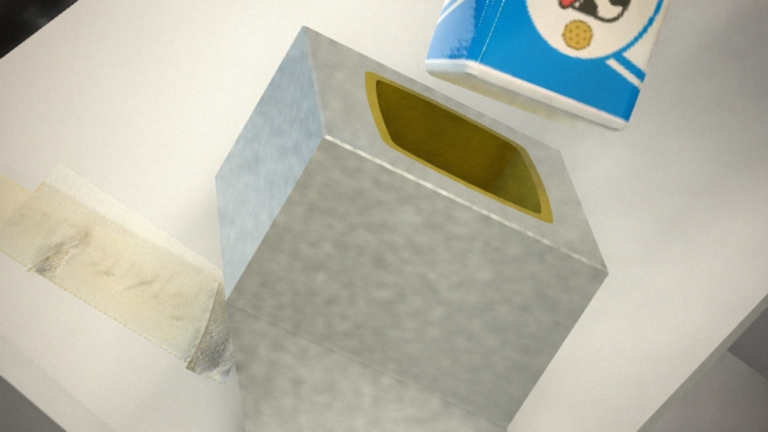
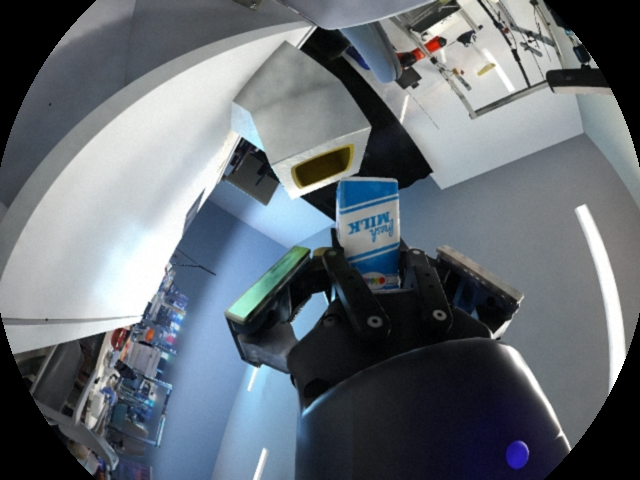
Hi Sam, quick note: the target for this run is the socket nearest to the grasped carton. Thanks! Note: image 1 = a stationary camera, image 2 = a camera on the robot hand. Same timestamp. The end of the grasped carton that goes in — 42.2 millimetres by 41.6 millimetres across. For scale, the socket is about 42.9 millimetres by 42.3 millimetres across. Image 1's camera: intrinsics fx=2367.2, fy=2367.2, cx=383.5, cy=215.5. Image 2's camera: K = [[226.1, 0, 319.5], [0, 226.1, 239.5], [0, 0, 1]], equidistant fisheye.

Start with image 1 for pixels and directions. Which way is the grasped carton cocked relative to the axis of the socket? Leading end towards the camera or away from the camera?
Towards

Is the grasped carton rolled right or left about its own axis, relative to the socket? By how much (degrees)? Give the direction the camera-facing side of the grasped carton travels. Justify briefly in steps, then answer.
Across its leading end, its midline runs from (441, 73) to (598, 132)
Matched to the socket, that would run from (441, 73) to (597, 132)
So it's rolled about 1° left
Answer: Left, 1°

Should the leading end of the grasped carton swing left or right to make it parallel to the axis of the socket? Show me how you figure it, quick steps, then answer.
Leading end at (520, 102)
20 mm back along its center line: (549, 19)
If it were straight, that would be at (566, 29)
The difference has a component of 19.3 px left
At about 4.48 px/mm, that's 19.3 / 4.48 = 4.3 mm
Its rear end leans asin(4.3 / 20) = 12° that way, so its leading end points right
Answer: Left

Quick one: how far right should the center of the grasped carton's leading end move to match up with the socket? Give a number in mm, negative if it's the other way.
-7.1

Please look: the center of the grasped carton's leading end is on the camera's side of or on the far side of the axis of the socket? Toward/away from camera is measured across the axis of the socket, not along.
Camera's side

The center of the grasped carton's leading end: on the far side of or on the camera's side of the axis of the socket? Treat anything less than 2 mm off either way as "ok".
Camera's side
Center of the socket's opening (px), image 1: (457, 145)
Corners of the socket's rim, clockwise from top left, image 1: (370, 72), (521, 146), (548, 221), (388, 144)
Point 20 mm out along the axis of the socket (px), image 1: (500, 75)
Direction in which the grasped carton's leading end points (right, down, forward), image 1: [-0.33, 0.94, -0.01]
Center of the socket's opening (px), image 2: (323, 168)
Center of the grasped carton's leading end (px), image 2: (364, 184)
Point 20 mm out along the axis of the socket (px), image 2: (334, 191)
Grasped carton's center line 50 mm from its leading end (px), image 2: (365, 253)
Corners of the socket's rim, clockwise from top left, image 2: (292, 167), (352, 144), (347, 169), (300, 188)
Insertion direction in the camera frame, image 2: [-0.39, -0.91, 0.11]
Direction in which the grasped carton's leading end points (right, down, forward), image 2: [0.00, -1.00, 0.01]
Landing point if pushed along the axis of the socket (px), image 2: (350, 158)
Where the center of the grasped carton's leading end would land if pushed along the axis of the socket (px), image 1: (468, 185)

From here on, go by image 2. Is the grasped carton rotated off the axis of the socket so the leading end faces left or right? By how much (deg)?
Right, 24°

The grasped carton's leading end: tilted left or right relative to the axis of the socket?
Right
